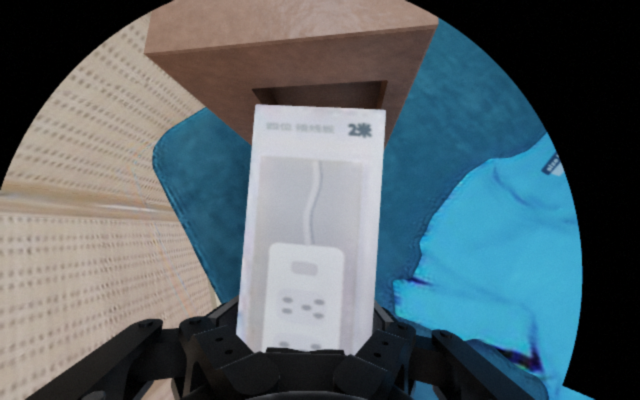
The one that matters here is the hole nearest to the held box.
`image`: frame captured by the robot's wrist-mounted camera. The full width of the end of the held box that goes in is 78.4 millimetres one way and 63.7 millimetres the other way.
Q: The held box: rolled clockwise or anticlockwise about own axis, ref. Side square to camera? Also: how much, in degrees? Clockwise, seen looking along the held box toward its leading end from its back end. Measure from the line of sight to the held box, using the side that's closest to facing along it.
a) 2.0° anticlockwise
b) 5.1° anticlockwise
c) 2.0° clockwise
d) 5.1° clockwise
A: b
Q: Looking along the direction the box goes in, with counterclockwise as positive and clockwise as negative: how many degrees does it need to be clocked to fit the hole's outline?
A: 5.1°
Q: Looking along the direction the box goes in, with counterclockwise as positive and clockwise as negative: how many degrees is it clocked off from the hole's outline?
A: -5.1°
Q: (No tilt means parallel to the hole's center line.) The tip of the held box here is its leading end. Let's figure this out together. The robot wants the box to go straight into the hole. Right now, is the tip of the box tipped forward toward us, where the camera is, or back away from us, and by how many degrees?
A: Forward toward us, 6.3 degrees.
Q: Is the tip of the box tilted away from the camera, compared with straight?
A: No
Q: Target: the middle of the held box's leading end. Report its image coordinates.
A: (322, 127)
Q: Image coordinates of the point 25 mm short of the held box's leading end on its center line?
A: (319, 160)
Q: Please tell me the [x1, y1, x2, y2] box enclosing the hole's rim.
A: [250, 80, 388, 137]
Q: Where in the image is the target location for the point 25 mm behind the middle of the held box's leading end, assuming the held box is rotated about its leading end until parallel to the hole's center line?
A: (320, 159)
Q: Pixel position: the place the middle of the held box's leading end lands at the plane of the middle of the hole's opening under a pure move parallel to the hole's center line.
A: (322, 115)
